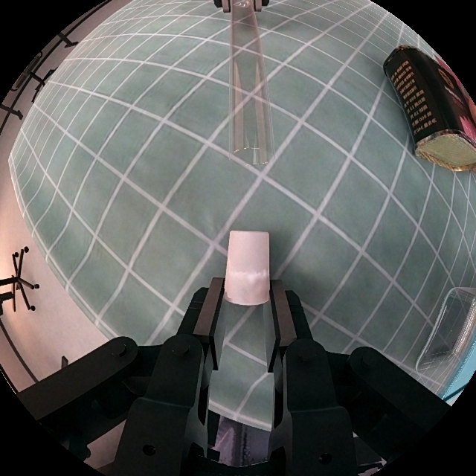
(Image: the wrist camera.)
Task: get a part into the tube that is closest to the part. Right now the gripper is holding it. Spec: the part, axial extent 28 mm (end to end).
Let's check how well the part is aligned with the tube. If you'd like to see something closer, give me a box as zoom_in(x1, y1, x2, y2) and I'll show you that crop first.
zoom_in(130, 110, 390, 370)
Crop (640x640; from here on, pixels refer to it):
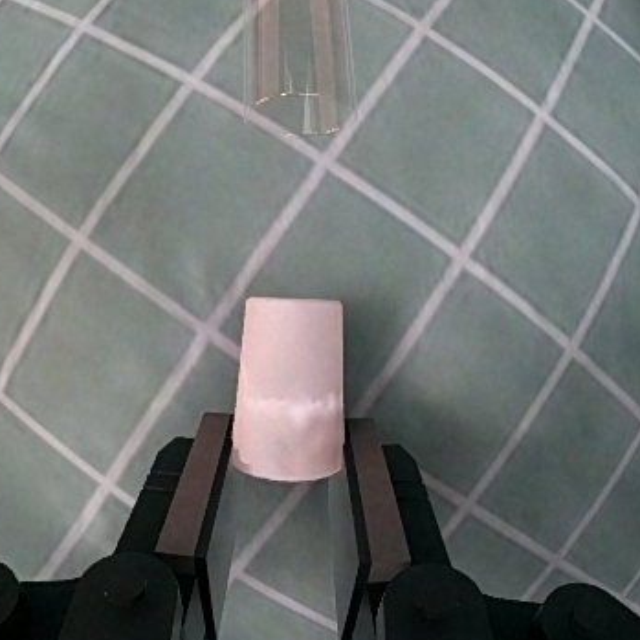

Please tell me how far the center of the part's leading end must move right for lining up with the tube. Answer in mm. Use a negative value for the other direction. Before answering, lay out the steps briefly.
Leading end at [294, 299], tube at [300, 119]
Gap along the axis ≈ 31.3 mm
Pushed straight in, it lands at [290, 120]
Its miss has a component of 10.5 px left
Scale that way ≈ 5.74 px/mm
Offset = 10.5 / 5.74 = 1.8 mm
So: +1.8

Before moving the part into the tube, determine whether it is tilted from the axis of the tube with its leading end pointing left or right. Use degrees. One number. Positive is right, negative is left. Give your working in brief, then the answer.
Leading end at [294, 299]
20 mm back along its center line: [289, 417]
If it were straight, that would be at [295, 417]
The difference has a component of 6.2 px left
At about 5.89 px/mm, that's 6.2 / 5.89 = 1.1 mm
Its tail end leans asin(1.1 / 20) = 3° that way, so its leading end points right
So: +3

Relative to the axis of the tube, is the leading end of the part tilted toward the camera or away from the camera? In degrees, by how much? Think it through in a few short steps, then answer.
If it were straight, the part would be seen about 90° from end-on
It's seen about 89° from end-on
Its tail end leans 90 - 89 = 1° toward the camera, so its leading end points away from the camera
So: Away, 1°
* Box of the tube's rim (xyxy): [248, 97, 352, 137]
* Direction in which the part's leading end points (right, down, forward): [0.04, -1.00, -0.02]
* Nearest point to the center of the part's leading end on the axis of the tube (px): [305, 299]
